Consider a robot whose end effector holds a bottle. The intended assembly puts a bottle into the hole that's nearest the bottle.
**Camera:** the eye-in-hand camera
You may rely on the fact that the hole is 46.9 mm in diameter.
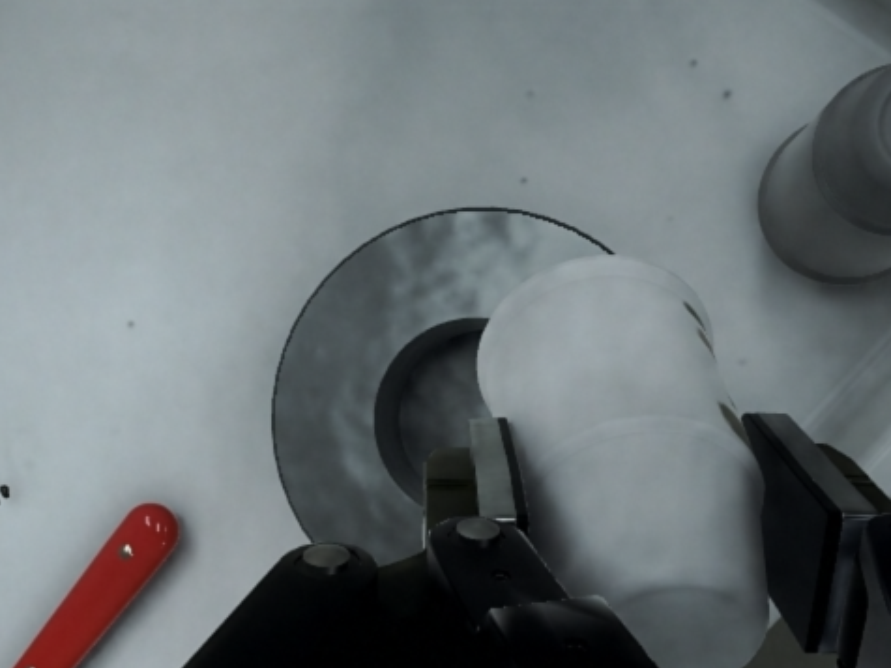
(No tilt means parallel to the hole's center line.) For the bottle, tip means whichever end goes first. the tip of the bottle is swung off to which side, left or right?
left

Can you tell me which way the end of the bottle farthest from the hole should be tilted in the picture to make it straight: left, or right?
Left

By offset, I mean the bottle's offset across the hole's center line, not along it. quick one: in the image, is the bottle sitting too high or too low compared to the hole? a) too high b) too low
a

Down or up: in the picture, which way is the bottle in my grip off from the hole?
up

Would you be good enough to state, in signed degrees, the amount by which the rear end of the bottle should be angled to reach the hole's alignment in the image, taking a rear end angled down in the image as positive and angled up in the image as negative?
-37.2°

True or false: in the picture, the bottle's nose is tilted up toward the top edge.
True

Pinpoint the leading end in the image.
[592, 356]

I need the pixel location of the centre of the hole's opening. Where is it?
[473, 419]

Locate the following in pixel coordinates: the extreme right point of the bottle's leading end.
[710, 344]

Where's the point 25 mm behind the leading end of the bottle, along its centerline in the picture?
[614, 439]

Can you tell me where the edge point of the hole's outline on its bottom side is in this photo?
[473, 521]

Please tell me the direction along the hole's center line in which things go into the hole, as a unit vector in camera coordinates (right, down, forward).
[0.20, -0.02, 0.98]

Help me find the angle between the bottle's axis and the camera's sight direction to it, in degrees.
35.1

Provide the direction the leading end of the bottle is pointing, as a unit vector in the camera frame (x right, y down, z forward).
[0.01, -0.62, 0.78]

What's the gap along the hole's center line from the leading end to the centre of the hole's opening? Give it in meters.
Can't tell exactly when looking along the axis: about 0.0320 to 0.0570 m. A side view would help.

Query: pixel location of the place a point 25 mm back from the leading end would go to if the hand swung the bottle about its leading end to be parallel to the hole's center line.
[591, 347]

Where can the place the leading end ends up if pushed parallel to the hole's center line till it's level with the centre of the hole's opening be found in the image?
[593, 367]
